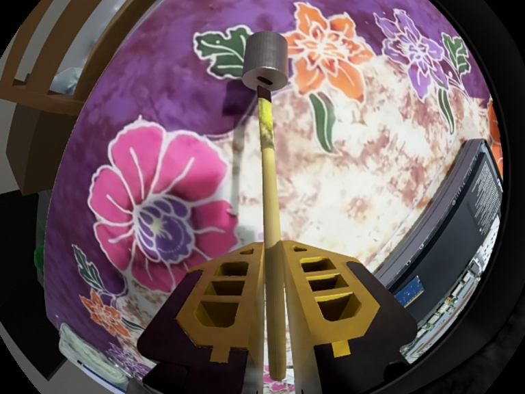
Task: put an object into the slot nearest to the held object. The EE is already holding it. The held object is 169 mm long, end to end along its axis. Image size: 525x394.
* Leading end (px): [263, 88]
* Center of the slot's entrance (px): [264, 80]
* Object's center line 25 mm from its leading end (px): [265, 123]
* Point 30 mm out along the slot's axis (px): [262, 128]
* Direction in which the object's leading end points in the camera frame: [-0.05, -0.99, 0.16]
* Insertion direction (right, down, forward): [0.05, -1.00, 0.01]
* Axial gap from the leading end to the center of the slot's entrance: 1.6 mm
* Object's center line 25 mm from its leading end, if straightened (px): [261, 126]

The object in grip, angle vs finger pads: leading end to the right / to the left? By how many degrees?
0°

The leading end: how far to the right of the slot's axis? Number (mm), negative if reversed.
-0.4

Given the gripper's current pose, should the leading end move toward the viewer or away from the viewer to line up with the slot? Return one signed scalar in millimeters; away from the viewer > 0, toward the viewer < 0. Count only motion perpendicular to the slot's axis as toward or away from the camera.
-5.9

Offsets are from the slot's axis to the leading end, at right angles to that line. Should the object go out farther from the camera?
No

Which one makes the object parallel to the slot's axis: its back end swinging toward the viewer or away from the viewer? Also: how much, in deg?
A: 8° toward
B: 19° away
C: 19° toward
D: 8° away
D

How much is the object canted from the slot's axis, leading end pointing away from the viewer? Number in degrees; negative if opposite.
8
